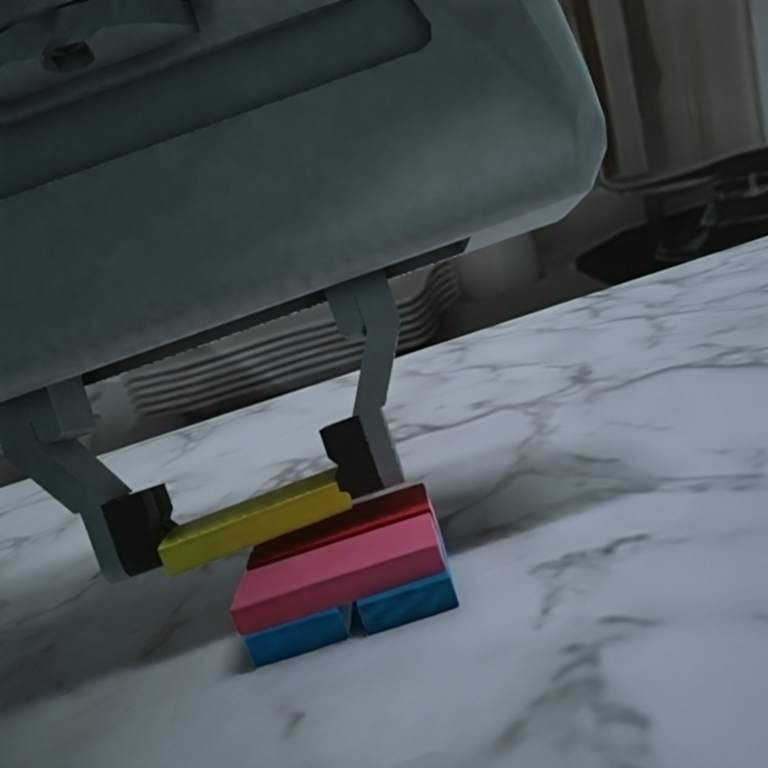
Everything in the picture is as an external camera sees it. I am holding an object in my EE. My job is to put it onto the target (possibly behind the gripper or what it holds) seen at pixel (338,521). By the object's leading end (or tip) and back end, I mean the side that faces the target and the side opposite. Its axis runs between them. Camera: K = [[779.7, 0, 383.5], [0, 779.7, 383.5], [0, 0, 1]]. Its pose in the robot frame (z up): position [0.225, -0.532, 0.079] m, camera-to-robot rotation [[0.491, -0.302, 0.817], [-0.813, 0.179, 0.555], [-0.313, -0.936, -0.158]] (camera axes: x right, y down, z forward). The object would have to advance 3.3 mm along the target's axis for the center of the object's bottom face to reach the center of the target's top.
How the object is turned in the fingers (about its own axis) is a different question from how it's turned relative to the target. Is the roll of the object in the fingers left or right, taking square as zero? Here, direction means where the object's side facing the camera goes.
right

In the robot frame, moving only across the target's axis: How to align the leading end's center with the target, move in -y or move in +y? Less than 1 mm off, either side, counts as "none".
-y

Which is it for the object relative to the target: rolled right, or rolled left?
right

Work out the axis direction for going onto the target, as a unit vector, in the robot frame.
[0.00, 0.00, -1.00]

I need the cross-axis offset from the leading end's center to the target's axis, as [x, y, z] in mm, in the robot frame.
[9.8, -14.1, 0.0]

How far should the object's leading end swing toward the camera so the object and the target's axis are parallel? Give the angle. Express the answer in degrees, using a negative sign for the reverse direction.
-4

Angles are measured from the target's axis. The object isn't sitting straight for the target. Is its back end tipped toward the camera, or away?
Away
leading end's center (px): (263, 532)
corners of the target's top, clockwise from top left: (256, 535), (424, 480), (431, 505), (243, 566)
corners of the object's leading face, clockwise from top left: (179, 555), (347, 491), (354, 507), (167, 578)
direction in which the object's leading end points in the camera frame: [0.33, 0.94, 0.09]
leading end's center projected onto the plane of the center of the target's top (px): (268, 545)
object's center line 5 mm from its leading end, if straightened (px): (256, 512)
